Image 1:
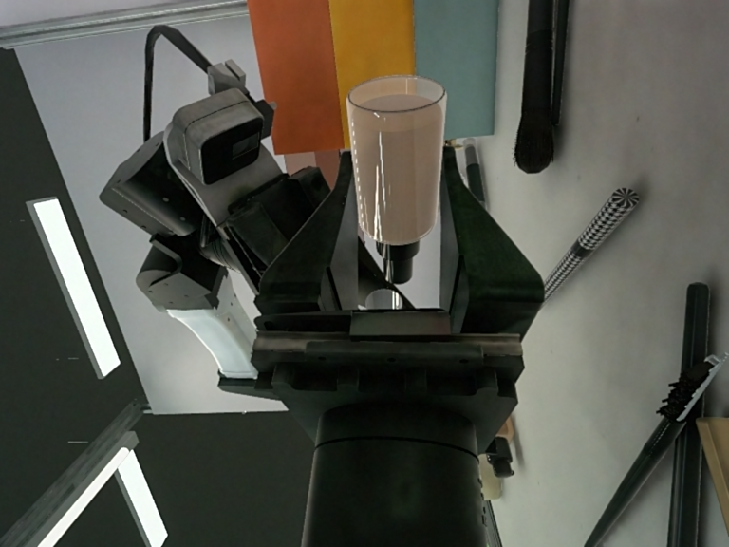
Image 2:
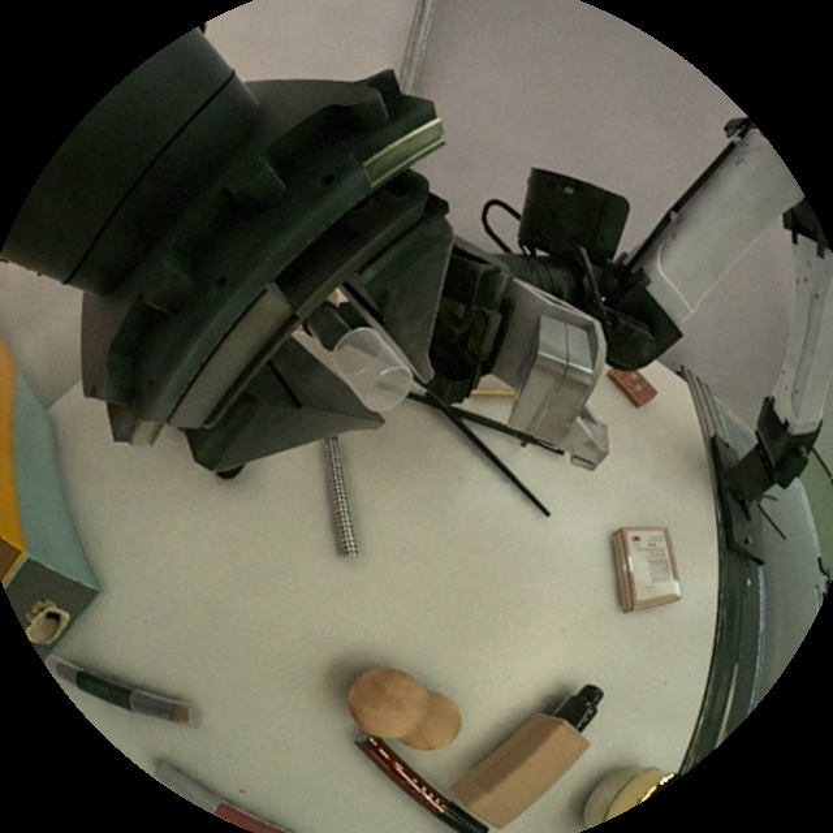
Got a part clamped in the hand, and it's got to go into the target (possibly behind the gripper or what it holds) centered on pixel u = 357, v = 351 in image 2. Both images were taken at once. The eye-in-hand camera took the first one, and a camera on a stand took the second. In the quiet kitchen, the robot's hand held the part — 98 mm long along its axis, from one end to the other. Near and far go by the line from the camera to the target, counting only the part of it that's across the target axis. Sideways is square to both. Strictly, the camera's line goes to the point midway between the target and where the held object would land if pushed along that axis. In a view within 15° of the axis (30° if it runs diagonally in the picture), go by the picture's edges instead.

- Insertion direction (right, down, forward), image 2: [0.55, 0.66, -0.51]
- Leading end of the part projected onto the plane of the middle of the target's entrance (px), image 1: [398, 303]
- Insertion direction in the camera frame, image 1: [0.06, 0.69, 0.72]
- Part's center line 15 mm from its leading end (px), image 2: [325, 324]
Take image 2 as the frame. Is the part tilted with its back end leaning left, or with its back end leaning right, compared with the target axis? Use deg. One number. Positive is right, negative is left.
-0.7
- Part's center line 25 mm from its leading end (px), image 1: [397, 240]
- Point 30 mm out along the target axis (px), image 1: [382, 268]
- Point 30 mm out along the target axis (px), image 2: [331, 319]
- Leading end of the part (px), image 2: [336, 338]
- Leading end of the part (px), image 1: [398, 275]
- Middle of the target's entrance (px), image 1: [383, 302]
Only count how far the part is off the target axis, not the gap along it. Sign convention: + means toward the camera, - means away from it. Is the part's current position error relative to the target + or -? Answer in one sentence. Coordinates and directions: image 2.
The error is -.
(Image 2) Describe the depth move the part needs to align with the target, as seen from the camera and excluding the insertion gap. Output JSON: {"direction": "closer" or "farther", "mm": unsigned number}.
{"direction": "closer", "mm": 7.9}
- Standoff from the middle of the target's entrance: 25.5 mm
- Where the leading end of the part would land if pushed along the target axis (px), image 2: [359, 367]
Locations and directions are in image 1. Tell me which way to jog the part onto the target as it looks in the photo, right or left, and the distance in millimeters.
Left, 8.7 millimeters
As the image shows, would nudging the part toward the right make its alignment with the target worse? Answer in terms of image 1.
Yes
